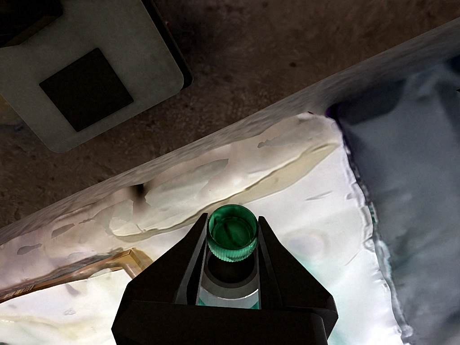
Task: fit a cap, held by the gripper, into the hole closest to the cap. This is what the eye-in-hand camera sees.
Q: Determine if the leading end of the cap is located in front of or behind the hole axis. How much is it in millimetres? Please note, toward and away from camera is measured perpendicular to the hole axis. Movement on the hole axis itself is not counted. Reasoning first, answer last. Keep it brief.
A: Leading end at (232, 238), hole at (230, 259)
Gap along the axis ≈ 22.9 mm
Pushed straight in, it lands at (230, 255)
Its miss has a component of 3.9 px away from the viewer
Scale that way ≈ 1.34 px/mm
Offset = 3.9 / 1.34 = 2.9 mm
=> 2.9 mm behind

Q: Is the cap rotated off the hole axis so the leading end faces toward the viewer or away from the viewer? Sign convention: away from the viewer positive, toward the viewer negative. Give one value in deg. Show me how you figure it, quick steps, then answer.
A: If it were straight, the cap would be seen about 31° from end-on
It's seen about 26° from end-on
Its tail end leans 31 - 26 = 5° toward the viewer, so its leading end points away from the viewer
=> 5
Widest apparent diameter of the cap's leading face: 49 px
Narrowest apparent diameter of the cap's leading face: 45 px
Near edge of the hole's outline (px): (229, 283)
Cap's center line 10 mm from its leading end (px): (232, 231)
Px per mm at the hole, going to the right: 1.4
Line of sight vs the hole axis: 27°
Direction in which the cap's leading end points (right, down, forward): [-0.02, 0.62, 0.78]
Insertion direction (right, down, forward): [-0.03, 0.69, 0.72]
